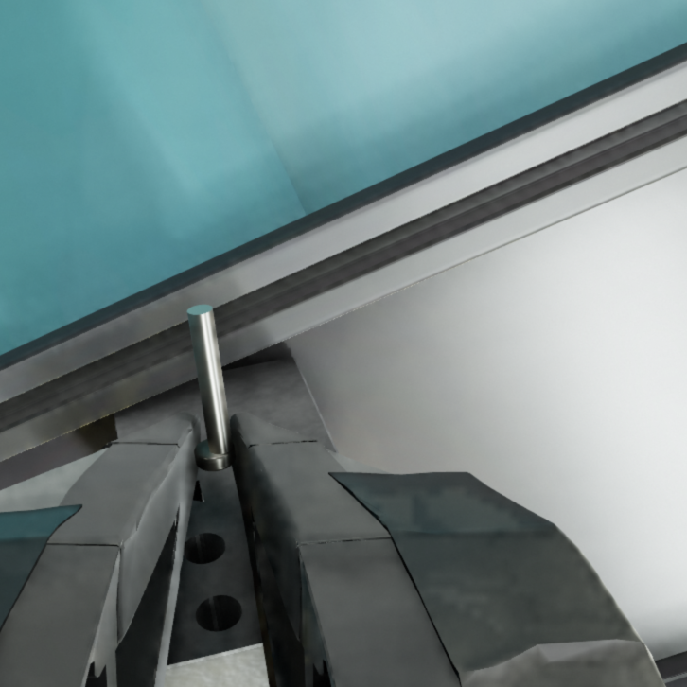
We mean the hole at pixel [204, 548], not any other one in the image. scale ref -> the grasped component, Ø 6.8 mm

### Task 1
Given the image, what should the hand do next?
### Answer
Tilt the grasped component's tail end 7° toward the camera, pivoting on its leading end. Shift the grasped component 4.4 mm left and 4.8 mm toward the camera. Then push it straight in.
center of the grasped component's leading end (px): (216,461)
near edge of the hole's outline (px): (206,563)
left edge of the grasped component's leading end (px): (196,465)
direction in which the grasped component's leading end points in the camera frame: [0.11, 0.91, 0.40]
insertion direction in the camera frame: [0.10, 0.85, 0.52]
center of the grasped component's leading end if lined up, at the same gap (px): (192,484)
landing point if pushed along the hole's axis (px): (226,524)
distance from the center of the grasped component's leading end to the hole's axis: 6.5 mm
